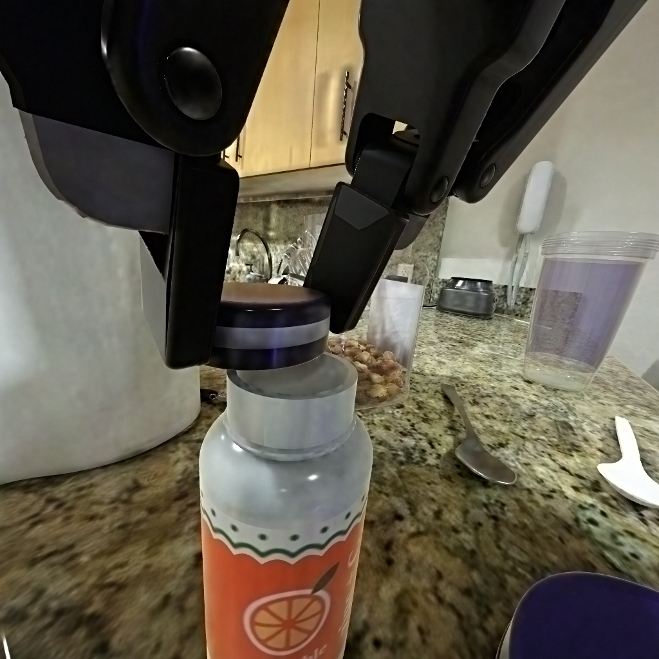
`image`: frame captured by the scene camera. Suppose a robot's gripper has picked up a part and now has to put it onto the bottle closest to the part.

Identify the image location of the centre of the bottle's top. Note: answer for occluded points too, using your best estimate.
(294, 367)

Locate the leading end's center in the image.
(258, 342)

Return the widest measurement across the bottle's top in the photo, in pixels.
131 px

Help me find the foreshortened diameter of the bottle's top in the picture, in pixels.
52 px

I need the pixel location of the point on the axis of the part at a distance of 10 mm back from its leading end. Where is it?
(258, 307)

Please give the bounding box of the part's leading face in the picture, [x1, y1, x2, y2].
[179, 324, 327, 371]

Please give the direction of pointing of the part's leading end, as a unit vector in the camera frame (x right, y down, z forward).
[-0.07, 0.96, 0.27]

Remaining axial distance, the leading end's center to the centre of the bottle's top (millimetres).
5.7 mm

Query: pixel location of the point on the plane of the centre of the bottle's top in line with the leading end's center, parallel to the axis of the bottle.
(257, 360)

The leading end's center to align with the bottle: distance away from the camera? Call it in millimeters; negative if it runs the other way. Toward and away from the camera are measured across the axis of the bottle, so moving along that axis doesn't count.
-4.7

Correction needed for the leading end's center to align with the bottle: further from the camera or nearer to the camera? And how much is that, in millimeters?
Nearer, 4.7 mm

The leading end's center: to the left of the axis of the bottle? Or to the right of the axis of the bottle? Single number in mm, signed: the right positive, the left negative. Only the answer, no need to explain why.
-10.4

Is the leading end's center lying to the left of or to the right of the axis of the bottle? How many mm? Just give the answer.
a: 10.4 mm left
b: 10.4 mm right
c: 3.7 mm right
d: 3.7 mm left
a

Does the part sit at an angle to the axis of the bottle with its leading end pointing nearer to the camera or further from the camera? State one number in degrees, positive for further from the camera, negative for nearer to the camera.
1

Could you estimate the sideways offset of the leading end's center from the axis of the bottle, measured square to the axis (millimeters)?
11.4 mm
